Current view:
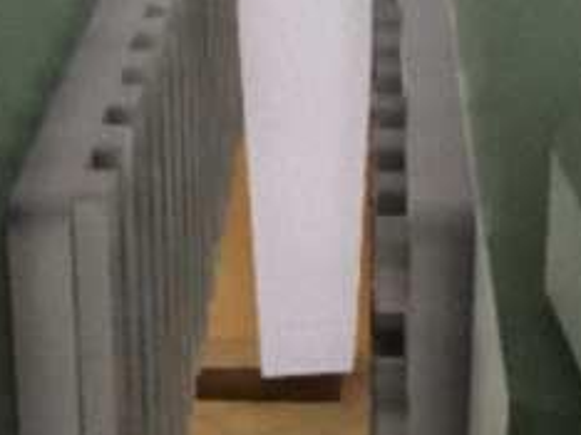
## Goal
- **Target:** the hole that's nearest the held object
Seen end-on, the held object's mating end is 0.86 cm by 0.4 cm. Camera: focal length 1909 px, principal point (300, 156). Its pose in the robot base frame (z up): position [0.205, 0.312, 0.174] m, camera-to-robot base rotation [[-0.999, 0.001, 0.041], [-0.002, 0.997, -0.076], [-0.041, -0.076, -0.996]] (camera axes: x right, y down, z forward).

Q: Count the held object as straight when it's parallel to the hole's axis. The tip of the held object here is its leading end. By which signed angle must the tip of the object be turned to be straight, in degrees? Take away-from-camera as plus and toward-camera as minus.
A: -4.1°
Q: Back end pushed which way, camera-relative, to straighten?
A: Away from the camera.
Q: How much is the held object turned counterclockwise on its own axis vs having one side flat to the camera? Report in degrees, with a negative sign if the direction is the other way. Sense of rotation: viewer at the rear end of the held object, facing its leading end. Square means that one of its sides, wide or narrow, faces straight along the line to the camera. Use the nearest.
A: -3.0
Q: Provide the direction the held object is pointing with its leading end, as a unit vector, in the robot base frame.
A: [0.00, 0.91, -0.42]
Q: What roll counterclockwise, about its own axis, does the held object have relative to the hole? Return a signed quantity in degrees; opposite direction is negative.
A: -0.7
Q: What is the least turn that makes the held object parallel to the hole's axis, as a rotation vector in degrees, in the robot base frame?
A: [4, 0, 0]
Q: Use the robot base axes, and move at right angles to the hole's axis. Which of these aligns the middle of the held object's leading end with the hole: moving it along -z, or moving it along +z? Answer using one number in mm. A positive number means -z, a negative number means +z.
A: -2
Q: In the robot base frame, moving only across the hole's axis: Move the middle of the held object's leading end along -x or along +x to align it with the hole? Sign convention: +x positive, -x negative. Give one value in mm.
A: +3
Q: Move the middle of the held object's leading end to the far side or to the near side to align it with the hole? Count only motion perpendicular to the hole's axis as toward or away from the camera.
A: Near side
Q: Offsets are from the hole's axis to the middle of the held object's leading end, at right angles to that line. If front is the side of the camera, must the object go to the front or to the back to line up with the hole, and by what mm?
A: To the front, 2 mm.
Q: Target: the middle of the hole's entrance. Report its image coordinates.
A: (265, 384)
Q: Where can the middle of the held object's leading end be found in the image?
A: (308, 365)
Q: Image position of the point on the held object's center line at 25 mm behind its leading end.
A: (304, 21)
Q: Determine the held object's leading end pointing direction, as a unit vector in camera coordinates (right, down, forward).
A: [0.01, 0.94, 0.35]
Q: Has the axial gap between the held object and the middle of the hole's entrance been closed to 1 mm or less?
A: Yes
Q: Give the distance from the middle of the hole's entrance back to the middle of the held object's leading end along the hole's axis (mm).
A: 0 mm
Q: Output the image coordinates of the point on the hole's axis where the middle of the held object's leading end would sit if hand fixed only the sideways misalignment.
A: (265, 378)
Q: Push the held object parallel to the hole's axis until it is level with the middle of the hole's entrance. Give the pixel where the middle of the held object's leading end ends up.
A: (308, 371)
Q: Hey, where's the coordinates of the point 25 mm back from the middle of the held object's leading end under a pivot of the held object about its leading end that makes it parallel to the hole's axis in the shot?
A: (304, 14)
